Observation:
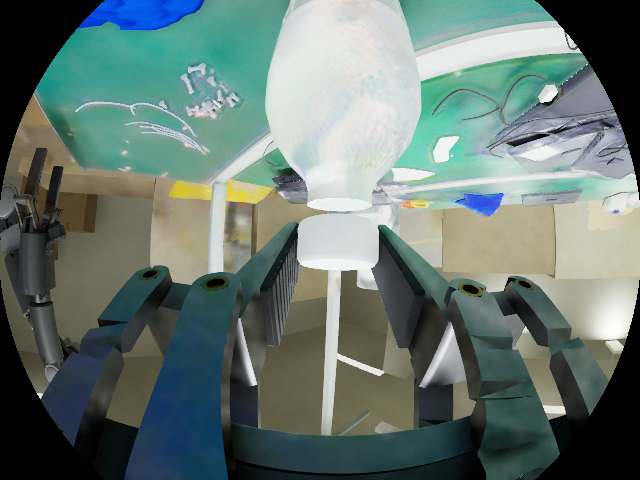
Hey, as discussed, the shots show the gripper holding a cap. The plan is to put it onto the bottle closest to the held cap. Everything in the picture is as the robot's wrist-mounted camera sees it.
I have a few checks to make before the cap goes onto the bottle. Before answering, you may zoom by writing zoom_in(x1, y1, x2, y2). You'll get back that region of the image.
zoom_in(260, 140, 400, 280)
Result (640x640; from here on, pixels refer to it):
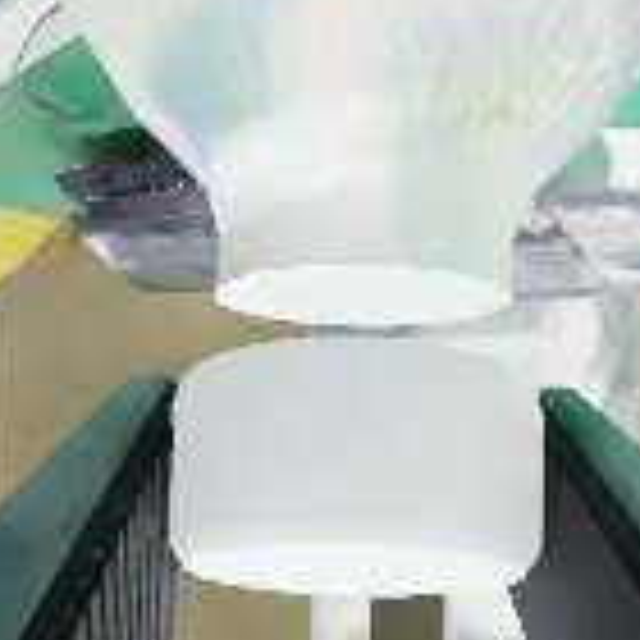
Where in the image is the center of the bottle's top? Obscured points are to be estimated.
[362, 299]
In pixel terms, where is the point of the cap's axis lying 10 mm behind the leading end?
[355, 501]
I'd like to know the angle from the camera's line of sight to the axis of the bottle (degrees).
78
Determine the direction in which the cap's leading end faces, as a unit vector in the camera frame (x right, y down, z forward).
[0.04, -0.97, 0.25]
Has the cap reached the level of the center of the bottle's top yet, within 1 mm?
No
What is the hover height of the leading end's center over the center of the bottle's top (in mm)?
10.8
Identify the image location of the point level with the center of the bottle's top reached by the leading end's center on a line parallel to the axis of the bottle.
[360, 293]
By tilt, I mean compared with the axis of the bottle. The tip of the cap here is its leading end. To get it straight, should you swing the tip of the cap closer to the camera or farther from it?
closer
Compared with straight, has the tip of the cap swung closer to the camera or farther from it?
farther
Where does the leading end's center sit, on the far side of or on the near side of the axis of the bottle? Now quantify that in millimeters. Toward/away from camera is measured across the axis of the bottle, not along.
Can't tell exactly from this view: somewhere between 4.0 mm to the near side and 6.0 mm to the far side. A closer look or another angle would help.
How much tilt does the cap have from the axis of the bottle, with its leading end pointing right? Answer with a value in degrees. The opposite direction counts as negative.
0
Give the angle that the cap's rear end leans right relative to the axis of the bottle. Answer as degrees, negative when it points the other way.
0
